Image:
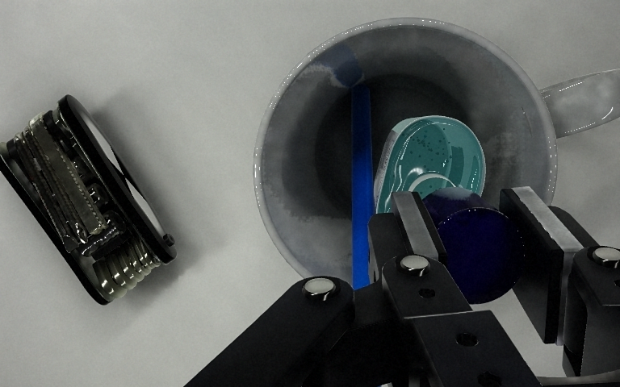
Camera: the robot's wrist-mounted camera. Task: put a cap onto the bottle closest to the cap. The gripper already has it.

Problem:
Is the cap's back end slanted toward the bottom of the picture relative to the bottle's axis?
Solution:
yes
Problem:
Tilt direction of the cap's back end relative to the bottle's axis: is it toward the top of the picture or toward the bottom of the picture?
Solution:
down
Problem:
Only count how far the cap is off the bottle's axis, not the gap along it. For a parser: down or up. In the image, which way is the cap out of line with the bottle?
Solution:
down
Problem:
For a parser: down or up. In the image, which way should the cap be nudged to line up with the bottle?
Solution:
up
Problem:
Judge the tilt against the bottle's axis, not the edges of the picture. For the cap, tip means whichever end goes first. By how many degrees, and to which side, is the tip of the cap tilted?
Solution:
6° to the left
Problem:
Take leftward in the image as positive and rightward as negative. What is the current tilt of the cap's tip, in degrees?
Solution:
6°
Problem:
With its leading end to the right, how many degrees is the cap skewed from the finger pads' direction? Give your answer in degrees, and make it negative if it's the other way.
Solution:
0
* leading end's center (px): (451,227)
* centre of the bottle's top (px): (430,198)
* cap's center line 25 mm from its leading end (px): (474,256)
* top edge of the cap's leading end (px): (453,186)
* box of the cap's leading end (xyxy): [409, 186, 493, 267]
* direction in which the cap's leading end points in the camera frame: [0.00, -0.21, 0.98]
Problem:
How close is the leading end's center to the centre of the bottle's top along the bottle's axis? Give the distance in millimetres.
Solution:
Unclear from nearly end-on: about 12 to 34 mm. A look from the side would settle it.
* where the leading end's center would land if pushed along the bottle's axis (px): (440,213)
